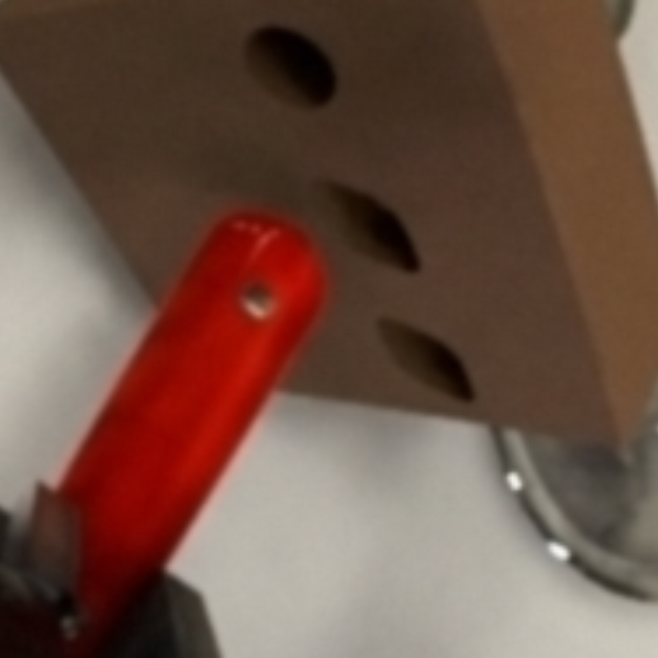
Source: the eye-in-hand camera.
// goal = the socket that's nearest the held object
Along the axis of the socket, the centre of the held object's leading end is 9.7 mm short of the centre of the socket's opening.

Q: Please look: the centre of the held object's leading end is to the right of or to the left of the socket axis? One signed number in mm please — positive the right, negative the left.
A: -8.7

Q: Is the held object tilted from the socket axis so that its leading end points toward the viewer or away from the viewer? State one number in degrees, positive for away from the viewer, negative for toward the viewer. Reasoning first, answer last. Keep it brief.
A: If it were straight, the held object would be seen about 54° from end-on
It's seen about 55° from end-on
Its back end leans 55 - 54 = 1° away from the viewer, so its leading end points toward the viewer
So: -1

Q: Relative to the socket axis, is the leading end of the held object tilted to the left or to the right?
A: left

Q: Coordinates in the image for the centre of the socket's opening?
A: (365, 226)

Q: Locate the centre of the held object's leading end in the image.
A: (290, 229)

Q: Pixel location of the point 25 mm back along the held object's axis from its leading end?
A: (211, 360)

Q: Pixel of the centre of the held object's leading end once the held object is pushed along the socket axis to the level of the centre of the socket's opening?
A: (321, 187)

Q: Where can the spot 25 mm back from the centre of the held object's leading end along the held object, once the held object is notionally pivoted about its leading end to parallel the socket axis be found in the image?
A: (201, 352)
